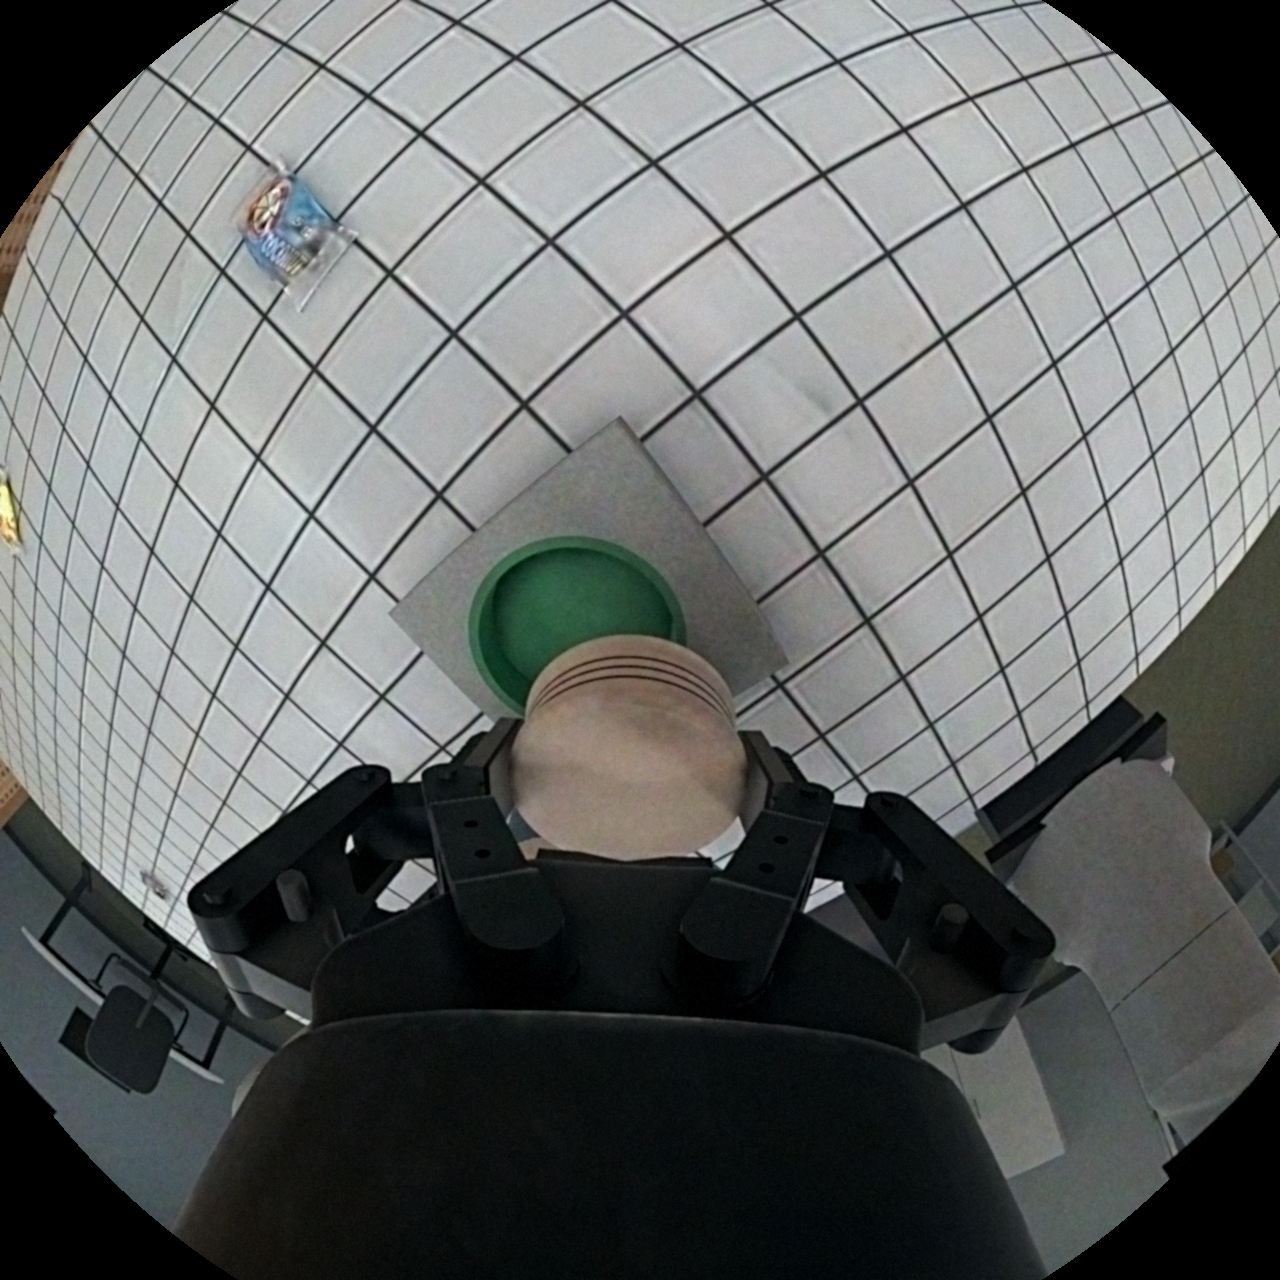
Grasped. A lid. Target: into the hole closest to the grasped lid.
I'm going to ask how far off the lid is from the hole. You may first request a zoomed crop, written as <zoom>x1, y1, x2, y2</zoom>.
<zoom>350, 310, 900, 860</zoom>
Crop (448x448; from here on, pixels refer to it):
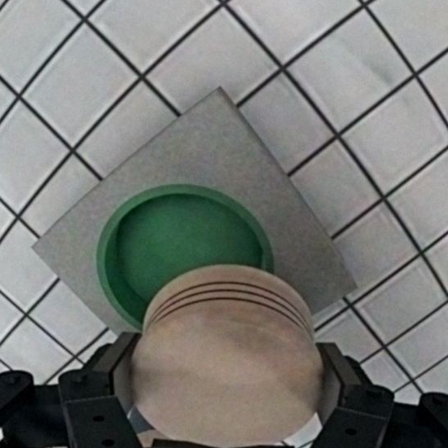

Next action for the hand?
Shift the lid 20.7 mm to the left and 13.9 mm toward the viewer. Then slide it straight in.
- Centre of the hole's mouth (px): (183, 271)
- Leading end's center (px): (228, 339)
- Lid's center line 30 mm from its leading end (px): (225, 396)
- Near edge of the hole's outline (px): (191, 193)
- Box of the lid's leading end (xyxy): [143, 263, 314, 397]
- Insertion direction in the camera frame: [0.00, -0.46, 0.89]
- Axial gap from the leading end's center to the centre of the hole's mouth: 23.0 mm
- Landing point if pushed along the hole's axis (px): (229, 306)
